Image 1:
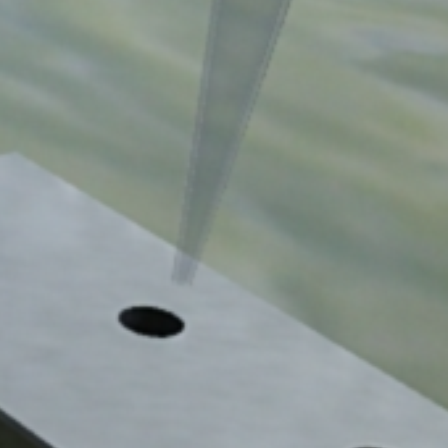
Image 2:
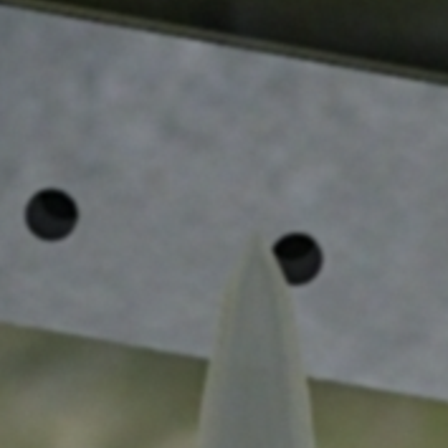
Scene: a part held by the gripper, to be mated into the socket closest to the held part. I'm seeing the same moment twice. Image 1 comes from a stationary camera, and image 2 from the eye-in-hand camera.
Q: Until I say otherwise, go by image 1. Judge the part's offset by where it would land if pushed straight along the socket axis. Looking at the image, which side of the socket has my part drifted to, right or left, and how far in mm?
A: Right, 2.4 mm

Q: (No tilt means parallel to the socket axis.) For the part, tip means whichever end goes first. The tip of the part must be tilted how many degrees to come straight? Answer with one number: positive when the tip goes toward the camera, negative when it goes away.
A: -3.8°

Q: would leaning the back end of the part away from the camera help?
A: no

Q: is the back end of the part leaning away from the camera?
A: yes

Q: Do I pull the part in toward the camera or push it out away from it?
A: Push it out away from the camera, 6.2 mm.

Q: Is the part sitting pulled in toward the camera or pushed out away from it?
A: Pulled in toward the camera, 6.2 mm.

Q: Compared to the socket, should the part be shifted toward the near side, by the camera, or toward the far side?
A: Toward the far side, 6.2 mm.

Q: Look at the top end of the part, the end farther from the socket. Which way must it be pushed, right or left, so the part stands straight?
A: Left
